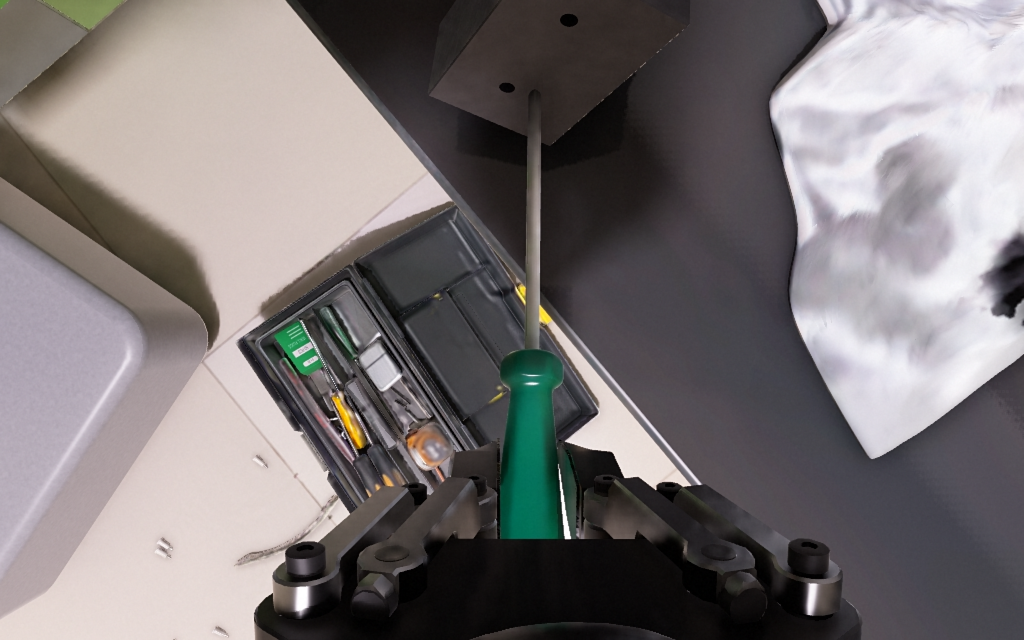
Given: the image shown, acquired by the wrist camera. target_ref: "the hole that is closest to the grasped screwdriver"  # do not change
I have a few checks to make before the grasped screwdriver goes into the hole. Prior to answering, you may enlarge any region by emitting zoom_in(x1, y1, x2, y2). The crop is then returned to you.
zoom_in(460, 50, 600, 190)
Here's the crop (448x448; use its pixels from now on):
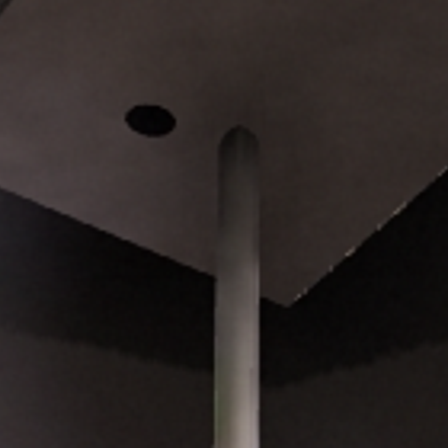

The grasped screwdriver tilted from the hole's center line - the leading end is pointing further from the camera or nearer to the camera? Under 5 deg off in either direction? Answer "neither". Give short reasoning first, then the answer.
Leading end at (239, 134)
30 mm back along its center line: (237, 370)
If it were straight, that would be at (213, 366)
The difference has a component of 1.7 px further from the camera
At about 5.16 px/mm, that's 1.7 / 5.16 = 0.3 mm
Its tail end leans asin(0.3 / 30) = 1° that way, so its leading end points nearer to the camera
=> neither

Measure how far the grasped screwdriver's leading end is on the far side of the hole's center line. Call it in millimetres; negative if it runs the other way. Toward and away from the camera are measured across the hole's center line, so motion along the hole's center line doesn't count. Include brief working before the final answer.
Leading end at (239, 134), hole at (150, 120)
Gap along the axis ≈ 2.9 mm
Pushed straight in, it lands at (241, 113)
Its miss has a component of 19.3 px nearer to the camera
Scale that way ≈ 5.75 px/mm
Offset = 19.3 / 5.75 = 3.4 mm
=> -3.4

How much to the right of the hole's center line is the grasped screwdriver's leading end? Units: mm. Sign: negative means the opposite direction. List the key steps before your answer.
Leading end at (239, 134), hole at (150, 120)
Gap along the axis ≈ 2.9 mm
Pushed straight in, it lands at (241, 113)
Its miss has a component of 89.4 px to the right
Scale that way ≈ 8.97 px/mm
Offset = 89.4 / 8.97 = 10.0 mm
=> 10.0

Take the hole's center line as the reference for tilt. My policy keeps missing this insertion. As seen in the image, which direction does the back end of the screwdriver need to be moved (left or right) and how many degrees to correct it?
Left, 5 degrees

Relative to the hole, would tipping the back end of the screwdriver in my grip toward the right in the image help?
No

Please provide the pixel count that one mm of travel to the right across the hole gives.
8.9

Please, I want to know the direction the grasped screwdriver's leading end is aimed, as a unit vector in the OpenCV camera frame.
[0.02, -0.94, 0.34]

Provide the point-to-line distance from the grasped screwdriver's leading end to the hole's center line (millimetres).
10.5
